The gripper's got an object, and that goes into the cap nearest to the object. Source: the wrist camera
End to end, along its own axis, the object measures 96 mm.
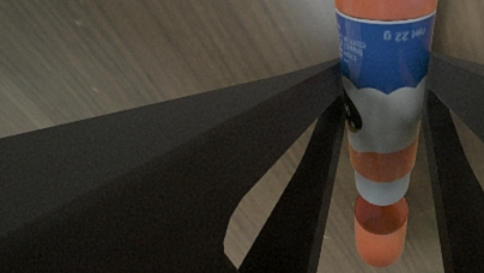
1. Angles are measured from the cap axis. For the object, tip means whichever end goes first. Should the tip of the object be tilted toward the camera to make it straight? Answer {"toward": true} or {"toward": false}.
{"toward": true}
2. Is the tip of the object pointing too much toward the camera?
No
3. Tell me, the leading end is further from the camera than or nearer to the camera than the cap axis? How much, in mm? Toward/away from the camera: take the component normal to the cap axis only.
Nearer, 3 mm
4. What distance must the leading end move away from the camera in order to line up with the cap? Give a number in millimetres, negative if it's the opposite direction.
3
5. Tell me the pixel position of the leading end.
(382, 177)
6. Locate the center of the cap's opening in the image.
(380, 206)
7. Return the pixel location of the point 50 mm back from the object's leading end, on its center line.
(383, 90)
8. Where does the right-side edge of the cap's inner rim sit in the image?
(406, 208)
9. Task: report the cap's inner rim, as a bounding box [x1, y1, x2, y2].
[355, 185, 406, 233]
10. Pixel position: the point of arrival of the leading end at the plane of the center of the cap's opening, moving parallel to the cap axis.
(380, 213)
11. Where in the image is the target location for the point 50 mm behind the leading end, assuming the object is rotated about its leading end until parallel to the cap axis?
(385, 76)
